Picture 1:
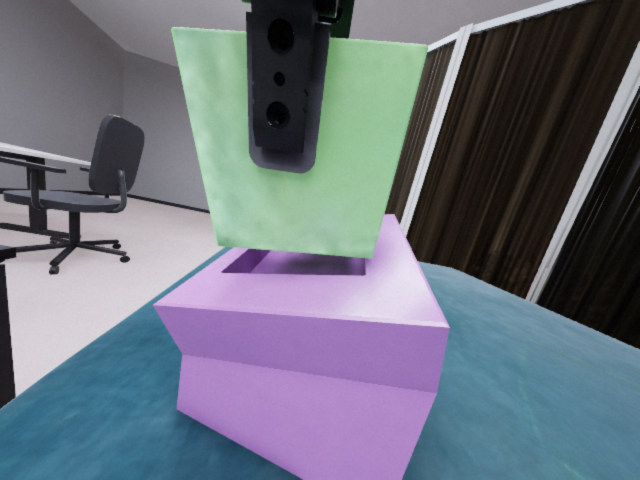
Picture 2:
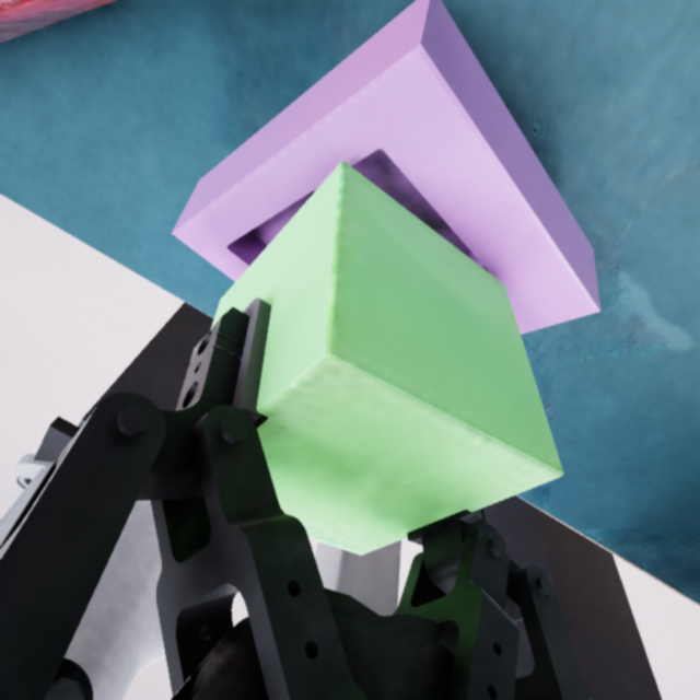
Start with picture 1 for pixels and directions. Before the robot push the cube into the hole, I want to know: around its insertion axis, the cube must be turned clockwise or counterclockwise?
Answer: Clockwise

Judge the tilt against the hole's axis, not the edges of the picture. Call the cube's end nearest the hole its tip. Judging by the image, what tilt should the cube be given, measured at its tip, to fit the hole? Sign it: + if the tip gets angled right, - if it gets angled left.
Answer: 11.0°

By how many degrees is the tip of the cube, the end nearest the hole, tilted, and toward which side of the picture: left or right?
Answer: 11.0° to the left

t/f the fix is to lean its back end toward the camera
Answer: false

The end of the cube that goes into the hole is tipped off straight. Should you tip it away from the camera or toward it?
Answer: toward

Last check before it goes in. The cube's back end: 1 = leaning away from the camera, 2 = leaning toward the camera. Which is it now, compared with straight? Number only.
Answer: 2
